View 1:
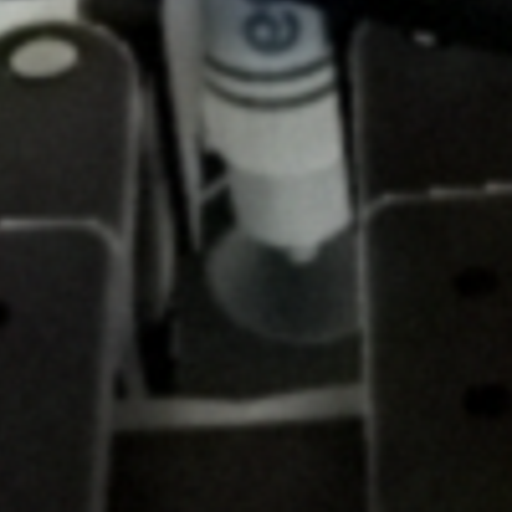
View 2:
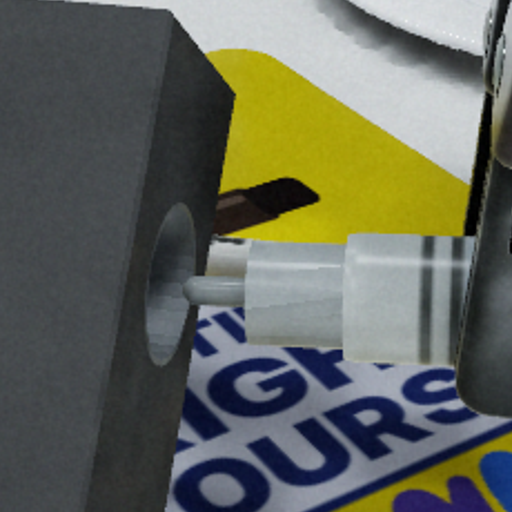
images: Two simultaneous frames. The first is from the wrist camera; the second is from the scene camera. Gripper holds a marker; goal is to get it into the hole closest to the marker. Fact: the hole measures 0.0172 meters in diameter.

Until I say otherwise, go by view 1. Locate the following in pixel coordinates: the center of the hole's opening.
(302, 271)
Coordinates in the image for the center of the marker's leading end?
(302, 256)
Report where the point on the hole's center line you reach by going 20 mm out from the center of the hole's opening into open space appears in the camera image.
(315, 124)
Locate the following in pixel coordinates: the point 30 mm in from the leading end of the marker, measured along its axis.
(273, 28)
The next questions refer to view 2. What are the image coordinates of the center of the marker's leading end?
(183, 290)
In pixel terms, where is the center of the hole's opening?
(171, 284)
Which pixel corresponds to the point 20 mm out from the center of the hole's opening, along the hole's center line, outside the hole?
(343, 305)
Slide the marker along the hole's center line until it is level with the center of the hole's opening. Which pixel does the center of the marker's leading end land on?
(172, 288)
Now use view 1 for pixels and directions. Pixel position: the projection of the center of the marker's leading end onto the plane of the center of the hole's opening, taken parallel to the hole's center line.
(301, 266)
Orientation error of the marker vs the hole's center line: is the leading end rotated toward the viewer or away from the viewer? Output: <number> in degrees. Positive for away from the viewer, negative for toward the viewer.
+1
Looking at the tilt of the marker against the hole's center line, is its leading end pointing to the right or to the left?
right
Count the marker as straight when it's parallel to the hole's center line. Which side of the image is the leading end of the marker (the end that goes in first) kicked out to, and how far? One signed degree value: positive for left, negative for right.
-8°
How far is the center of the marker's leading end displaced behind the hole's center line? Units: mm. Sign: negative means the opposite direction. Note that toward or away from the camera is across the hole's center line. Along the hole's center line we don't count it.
+0.7
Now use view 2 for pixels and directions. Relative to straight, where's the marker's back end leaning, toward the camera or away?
It's leaning away from the camera.
